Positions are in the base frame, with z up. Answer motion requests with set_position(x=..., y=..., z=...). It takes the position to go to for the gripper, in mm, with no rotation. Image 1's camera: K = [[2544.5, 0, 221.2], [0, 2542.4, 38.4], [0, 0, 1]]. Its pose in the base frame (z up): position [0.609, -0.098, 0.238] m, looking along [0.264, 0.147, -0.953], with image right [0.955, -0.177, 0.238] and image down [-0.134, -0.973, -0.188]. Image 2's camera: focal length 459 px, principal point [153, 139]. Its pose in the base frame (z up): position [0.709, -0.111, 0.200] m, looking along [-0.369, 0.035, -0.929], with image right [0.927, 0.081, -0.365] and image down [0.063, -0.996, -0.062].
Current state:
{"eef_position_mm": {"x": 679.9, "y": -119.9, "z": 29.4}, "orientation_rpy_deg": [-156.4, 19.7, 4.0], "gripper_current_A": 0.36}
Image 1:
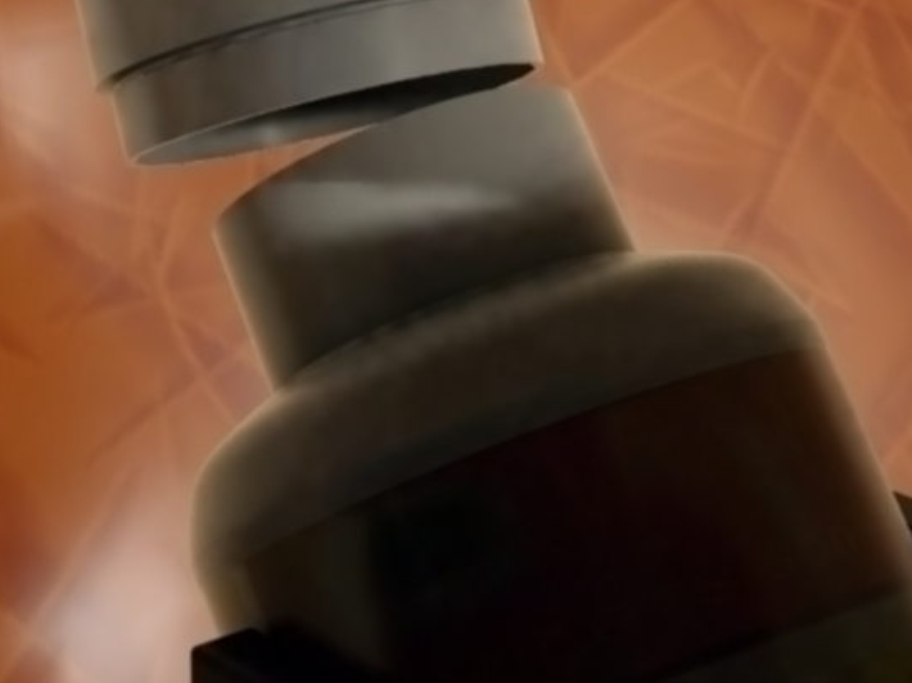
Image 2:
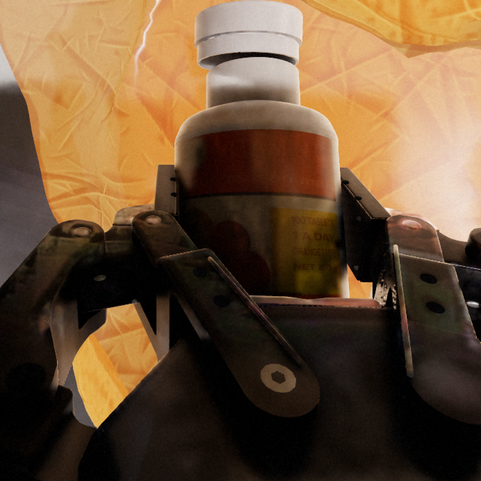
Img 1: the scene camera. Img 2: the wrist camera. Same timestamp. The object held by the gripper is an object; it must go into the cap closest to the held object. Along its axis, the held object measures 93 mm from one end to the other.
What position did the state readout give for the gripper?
{"x": 679.9, "y": -119.9, "z": 29.4}
